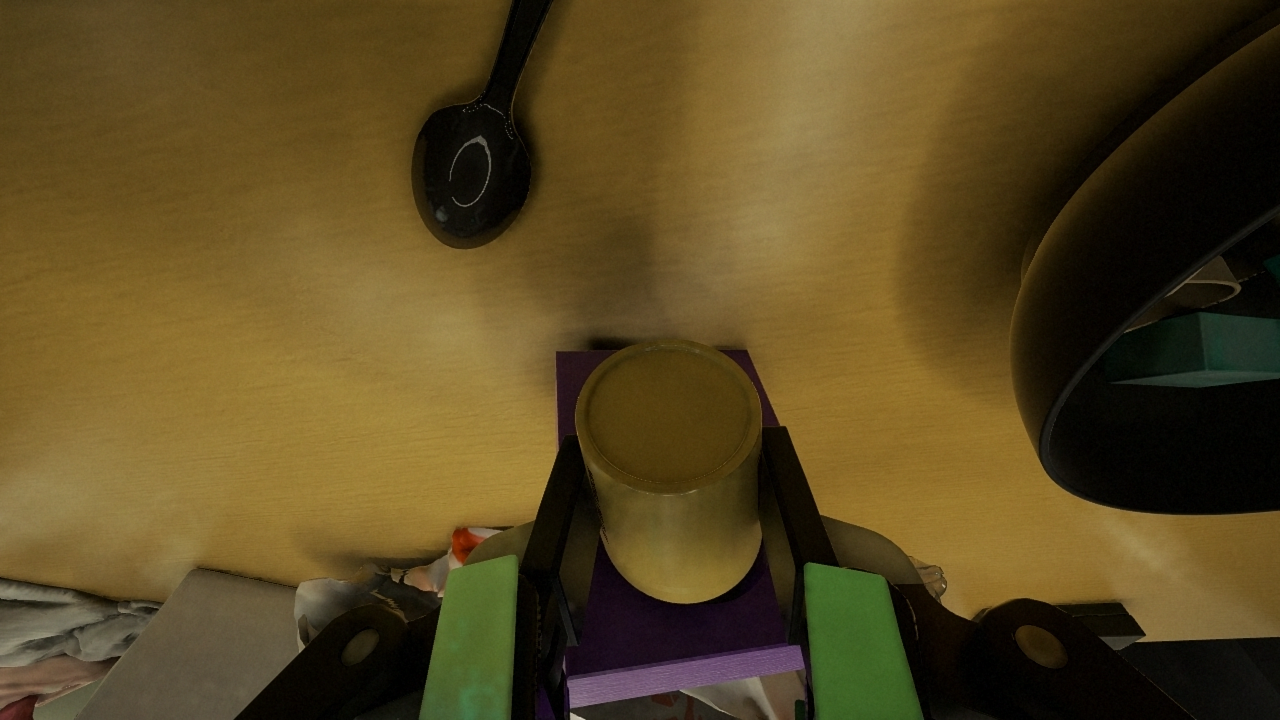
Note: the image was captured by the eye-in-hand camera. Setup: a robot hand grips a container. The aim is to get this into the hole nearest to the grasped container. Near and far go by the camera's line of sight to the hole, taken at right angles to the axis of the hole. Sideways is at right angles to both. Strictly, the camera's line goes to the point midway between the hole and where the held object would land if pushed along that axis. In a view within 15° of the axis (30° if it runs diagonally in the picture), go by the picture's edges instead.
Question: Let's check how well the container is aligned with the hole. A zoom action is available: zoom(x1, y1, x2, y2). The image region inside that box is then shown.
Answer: zoom(420, 240, 870, 690)
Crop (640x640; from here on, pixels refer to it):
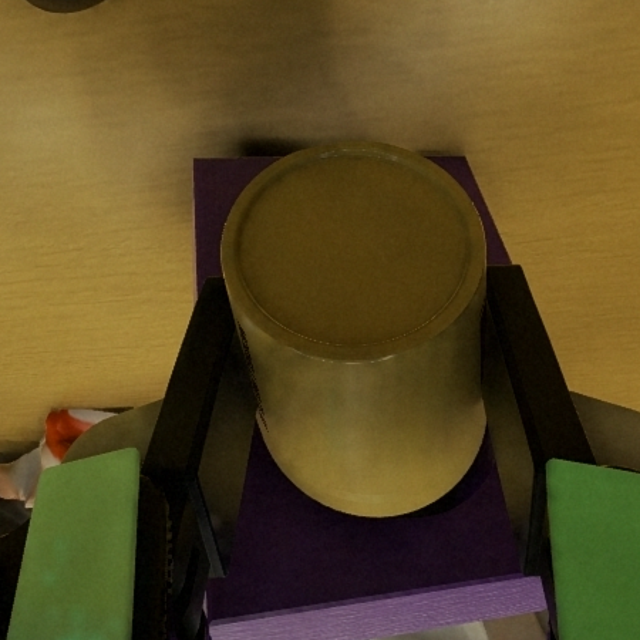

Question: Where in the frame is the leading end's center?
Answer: (368, 387)

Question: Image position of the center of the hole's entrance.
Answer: (391, 392)

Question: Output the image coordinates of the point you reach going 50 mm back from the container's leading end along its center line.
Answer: (350, 235)

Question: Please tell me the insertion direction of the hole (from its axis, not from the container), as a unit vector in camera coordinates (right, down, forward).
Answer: [-0.14, 0.69, 0.71]

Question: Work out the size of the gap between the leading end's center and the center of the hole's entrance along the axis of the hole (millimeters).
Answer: 12.1 mm

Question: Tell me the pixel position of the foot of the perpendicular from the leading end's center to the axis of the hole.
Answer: (404, 366)

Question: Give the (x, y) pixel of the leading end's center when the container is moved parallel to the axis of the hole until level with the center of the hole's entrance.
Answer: (357, 413)

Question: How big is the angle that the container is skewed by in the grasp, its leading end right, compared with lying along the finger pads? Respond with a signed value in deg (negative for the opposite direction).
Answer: 0

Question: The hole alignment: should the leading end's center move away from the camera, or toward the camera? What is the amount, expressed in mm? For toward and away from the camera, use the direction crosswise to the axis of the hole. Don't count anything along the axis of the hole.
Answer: away, 8.2 mm

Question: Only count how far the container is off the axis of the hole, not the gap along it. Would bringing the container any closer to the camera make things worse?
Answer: Yes

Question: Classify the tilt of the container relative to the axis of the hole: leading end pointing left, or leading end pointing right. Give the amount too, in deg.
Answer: right, 12°

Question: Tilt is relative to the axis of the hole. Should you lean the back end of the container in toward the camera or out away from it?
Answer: away

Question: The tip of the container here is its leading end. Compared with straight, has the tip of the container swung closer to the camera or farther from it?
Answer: farther

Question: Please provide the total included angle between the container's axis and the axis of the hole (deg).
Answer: 15°
